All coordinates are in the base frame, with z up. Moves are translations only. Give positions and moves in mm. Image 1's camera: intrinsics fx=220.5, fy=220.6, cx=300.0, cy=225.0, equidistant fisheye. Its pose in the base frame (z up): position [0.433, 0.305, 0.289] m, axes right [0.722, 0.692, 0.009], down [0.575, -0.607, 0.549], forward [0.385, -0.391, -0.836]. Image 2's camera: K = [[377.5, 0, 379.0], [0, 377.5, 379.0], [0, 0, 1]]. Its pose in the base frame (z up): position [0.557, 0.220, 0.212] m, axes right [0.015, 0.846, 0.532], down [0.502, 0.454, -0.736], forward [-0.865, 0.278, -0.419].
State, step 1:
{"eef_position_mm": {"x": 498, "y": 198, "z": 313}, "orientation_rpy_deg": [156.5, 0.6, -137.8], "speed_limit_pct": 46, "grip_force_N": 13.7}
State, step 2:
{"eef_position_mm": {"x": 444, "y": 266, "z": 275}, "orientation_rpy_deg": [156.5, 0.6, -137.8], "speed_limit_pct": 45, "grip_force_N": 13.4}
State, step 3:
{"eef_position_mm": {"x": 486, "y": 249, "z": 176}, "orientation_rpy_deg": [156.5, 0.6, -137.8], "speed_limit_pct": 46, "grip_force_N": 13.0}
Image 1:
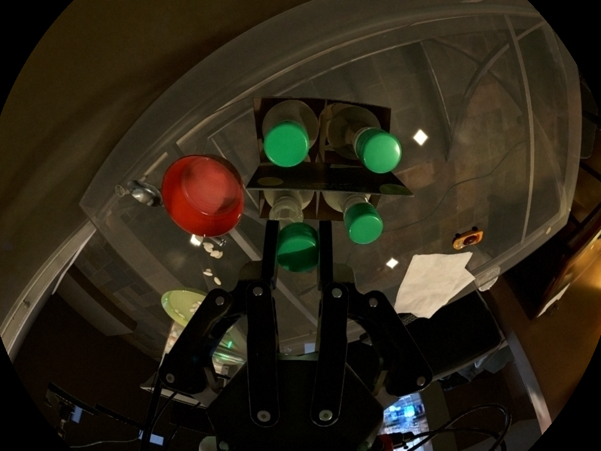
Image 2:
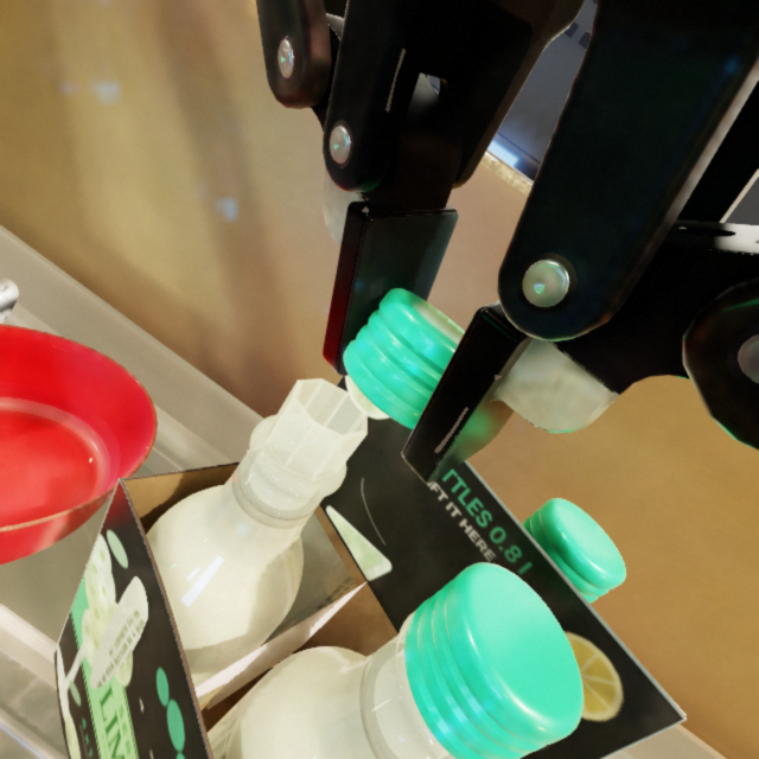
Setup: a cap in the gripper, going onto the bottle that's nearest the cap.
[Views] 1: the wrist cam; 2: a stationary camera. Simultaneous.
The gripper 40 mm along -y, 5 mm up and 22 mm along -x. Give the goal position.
{"x": 464, "y": 209, "z": 181}
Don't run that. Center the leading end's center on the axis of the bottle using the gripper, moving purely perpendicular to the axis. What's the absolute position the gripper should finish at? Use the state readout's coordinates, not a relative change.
{"x": 481, "y": 242, "z": 176}
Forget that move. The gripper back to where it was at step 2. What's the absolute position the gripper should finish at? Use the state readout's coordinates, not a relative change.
{"x": 444, "y": 266, "z": 275}
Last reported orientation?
[156.5, 0.6, -137.8]
